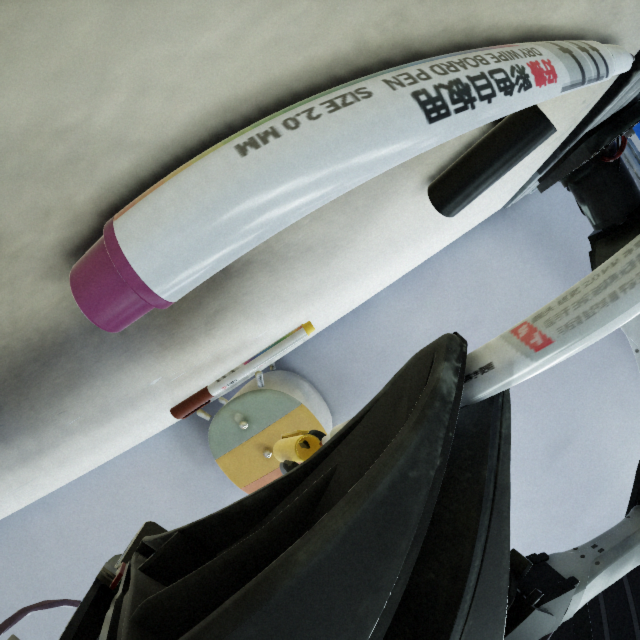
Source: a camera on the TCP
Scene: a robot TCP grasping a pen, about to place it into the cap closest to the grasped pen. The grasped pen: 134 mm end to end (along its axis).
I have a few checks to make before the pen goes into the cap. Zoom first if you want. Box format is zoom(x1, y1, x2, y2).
zoom(260, 400, 360, 500)
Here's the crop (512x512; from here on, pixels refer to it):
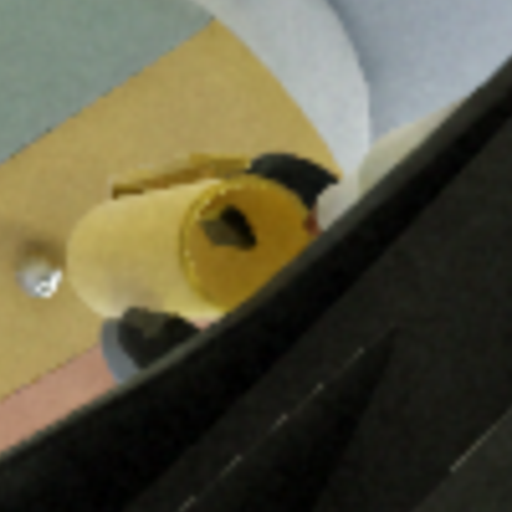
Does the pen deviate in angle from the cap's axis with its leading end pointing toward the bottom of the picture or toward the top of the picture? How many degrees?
Hard to tell from this view: somewhere between 2° up and 58° down. A closer look or another angle would help.
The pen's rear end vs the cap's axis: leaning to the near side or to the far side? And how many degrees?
Hard to tell from this view: somewhere between 41° to the near side and 19° to the far side. A closer look or another angle would help.
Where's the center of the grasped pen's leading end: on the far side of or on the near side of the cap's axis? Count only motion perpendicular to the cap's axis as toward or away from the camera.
Far side
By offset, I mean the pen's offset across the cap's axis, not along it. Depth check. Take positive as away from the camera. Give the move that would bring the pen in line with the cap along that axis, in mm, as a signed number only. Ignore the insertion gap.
-2.6
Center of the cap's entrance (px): (249, 246)
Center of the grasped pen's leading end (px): (309, 226)
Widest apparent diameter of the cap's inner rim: 124 px
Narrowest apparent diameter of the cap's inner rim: 120 px
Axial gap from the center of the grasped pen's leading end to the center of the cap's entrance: 6.6 mm
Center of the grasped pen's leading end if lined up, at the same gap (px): (276, 243)
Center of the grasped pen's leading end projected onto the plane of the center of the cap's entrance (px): (281, 230)
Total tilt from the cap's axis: 13°
